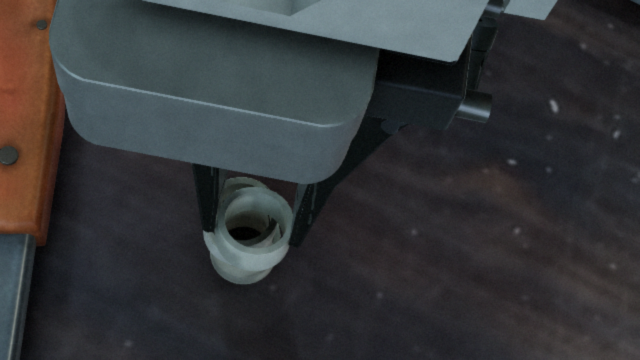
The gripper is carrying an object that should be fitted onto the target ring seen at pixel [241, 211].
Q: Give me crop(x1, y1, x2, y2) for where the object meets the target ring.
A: crop(160, 80, 410, 330)
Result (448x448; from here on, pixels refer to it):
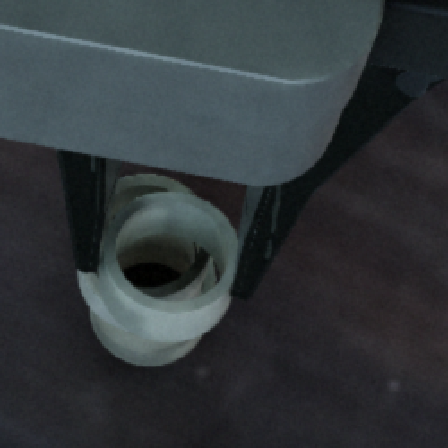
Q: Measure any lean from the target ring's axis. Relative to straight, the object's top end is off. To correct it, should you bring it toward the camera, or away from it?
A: toward
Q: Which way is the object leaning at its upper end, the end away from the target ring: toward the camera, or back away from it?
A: Back away from it
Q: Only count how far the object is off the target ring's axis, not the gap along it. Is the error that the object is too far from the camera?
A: No
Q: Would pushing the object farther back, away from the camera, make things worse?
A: No
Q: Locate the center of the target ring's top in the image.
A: [146, 235]
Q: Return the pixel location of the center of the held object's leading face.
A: [166, 281]
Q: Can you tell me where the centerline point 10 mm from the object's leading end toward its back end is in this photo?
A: [172, 252]
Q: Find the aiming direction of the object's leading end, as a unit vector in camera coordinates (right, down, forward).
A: [-0.14, 0.50, 0.86]
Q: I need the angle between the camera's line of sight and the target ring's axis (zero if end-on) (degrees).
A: 18.8
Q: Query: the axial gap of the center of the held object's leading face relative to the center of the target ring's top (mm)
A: 2.6
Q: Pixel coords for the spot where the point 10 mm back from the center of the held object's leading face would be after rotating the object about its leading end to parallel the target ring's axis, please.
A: [169, 262]
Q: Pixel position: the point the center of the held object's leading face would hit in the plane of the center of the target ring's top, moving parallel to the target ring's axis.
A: [165, 286]
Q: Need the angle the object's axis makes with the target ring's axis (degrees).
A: 10.0
